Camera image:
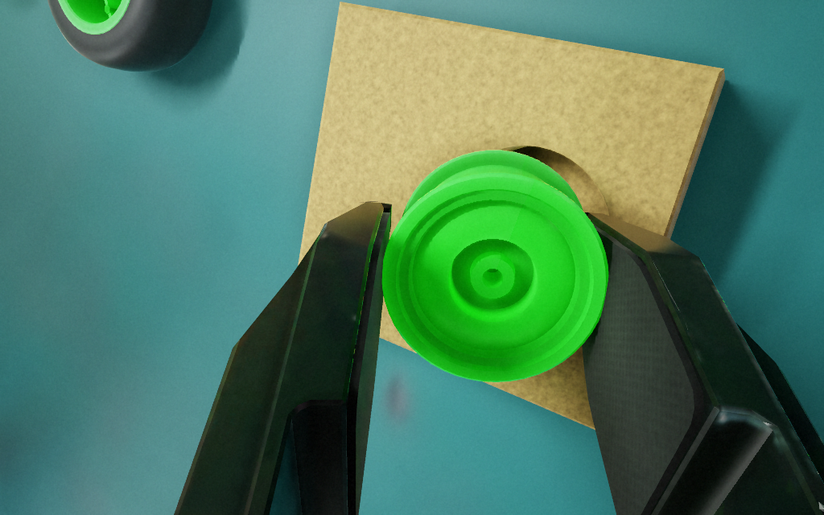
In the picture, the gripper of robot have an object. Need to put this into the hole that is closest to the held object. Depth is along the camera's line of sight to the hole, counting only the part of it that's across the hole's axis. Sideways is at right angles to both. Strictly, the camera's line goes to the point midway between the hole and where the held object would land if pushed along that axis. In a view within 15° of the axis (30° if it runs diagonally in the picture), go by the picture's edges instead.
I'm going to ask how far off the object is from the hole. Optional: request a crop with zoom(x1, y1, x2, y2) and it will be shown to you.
zoom(370, 100, 690, 420)
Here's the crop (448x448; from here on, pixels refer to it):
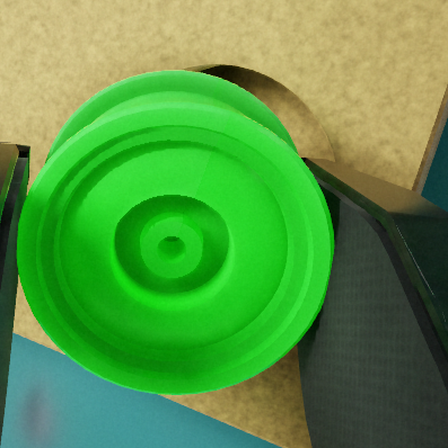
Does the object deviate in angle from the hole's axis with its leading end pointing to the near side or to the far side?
Far side
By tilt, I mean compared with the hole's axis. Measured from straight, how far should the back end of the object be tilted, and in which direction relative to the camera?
15°, away from the camera
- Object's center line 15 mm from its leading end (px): (171, 240)
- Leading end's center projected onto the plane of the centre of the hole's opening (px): (201, 186)
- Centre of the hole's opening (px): (212, 187)
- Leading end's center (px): (170, 199)
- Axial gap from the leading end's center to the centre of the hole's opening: 12.8 mm
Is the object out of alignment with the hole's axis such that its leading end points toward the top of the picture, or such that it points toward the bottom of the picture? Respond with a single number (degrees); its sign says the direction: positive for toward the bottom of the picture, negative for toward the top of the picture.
-17
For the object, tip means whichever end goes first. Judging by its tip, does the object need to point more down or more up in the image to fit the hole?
down
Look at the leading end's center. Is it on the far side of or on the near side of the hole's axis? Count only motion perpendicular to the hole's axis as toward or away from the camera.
Far side
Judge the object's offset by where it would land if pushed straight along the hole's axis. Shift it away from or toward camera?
Toward
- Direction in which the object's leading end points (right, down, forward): [0.12, -0.33, 0.94]
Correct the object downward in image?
Yes
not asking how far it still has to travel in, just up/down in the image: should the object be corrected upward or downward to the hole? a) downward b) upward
a
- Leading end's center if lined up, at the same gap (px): (182, 201)
